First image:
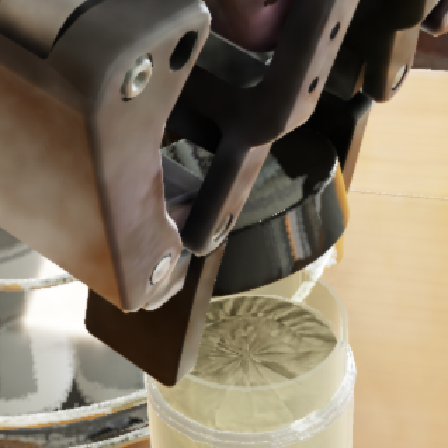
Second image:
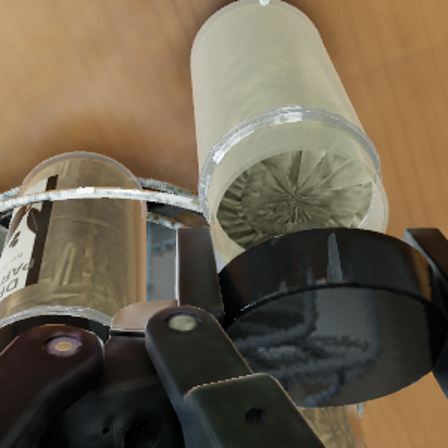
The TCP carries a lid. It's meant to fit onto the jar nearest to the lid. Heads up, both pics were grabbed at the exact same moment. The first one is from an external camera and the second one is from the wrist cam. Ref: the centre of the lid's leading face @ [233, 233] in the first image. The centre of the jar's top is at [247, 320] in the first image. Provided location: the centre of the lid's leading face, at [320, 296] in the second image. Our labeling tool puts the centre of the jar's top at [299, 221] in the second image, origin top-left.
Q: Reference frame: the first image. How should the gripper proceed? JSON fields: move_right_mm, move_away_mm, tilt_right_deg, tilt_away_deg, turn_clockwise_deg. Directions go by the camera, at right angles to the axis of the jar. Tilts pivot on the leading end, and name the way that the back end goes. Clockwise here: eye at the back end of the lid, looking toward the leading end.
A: {"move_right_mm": 2.2, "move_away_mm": -0.6, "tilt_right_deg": 12, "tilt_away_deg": -9, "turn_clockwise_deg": 0}
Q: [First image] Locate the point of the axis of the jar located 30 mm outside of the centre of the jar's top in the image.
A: [243, 200]
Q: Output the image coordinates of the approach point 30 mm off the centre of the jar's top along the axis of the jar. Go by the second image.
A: [324, 318]
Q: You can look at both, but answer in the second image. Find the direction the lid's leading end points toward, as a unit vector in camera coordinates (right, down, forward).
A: [-0.01, -0.66, 0.75]
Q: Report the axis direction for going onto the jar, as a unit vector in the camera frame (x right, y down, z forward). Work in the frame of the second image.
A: [-0.02, -0.45, 0.89]
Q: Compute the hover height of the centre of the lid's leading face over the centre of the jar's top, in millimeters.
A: 21.9
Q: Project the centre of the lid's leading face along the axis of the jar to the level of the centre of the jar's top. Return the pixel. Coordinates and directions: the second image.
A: [302, 229]
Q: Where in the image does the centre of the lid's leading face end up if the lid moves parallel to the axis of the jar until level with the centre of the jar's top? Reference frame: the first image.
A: [236, 318]
